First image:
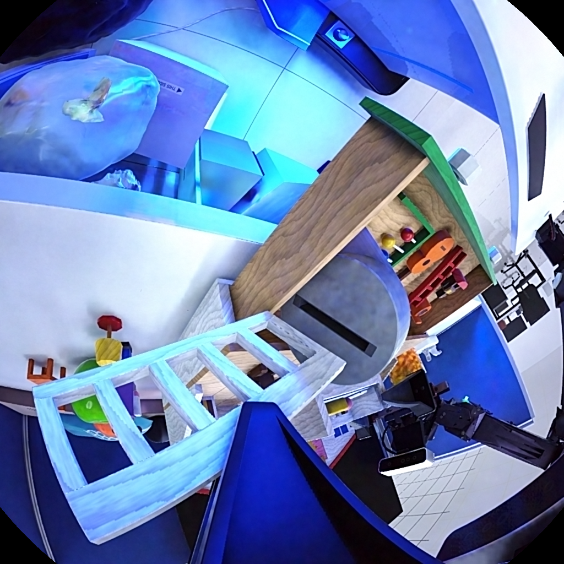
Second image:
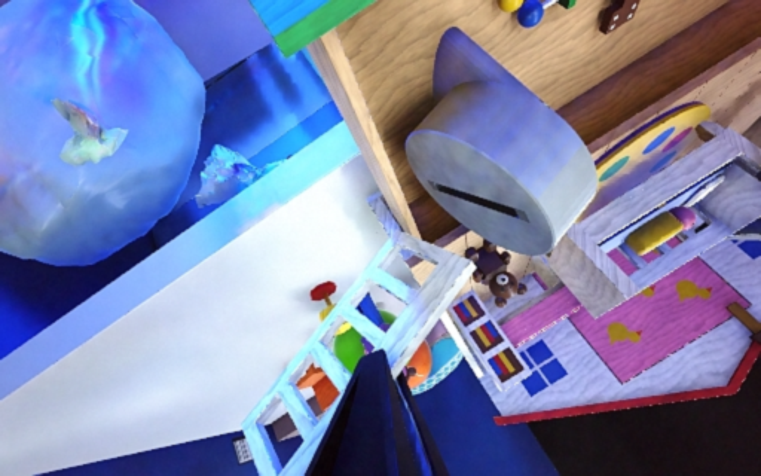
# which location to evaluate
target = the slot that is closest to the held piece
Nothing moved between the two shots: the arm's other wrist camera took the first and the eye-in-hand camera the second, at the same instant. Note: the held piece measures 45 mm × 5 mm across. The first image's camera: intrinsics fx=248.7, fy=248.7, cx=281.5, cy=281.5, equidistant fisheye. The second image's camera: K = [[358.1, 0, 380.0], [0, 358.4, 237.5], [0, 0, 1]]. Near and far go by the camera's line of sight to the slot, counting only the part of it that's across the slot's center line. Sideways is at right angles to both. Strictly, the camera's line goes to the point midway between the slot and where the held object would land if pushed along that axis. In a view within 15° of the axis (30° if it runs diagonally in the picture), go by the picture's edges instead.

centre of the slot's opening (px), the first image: (331, 324)
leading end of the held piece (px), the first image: (302, 339)
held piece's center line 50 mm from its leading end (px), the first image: (214, 388)
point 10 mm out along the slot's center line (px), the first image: (321, 329)
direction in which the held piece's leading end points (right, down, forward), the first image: [0.61, -0.15, 0.78]
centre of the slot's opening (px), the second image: (471, 198)
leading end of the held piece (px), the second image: (432, 246)
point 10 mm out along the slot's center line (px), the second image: (456, 216)
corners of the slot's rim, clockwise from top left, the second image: (433, 182), (514, 208), (519, 218), (438, 190)
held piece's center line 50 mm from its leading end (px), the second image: (354, 346)
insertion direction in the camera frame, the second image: [0.65, -0.75, 0.13]
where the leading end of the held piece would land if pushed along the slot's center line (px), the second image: (472, 199)
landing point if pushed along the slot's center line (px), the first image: (331, 324)
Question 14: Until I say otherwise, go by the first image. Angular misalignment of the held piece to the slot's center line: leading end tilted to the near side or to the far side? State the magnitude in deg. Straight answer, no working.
far side, 2.0 degrees
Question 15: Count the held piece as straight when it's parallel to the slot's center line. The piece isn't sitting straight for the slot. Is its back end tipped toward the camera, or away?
Toward
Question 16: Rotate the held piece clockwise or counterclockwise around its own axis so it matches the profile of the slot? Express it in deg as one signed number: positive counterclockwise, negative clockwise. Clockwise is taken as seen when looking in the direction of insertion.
-1.3
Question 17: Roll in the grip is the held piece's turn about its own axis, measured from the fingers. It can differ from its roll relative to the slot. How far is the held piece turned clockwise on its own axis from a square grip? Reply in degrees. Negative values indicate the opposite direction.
-1.8
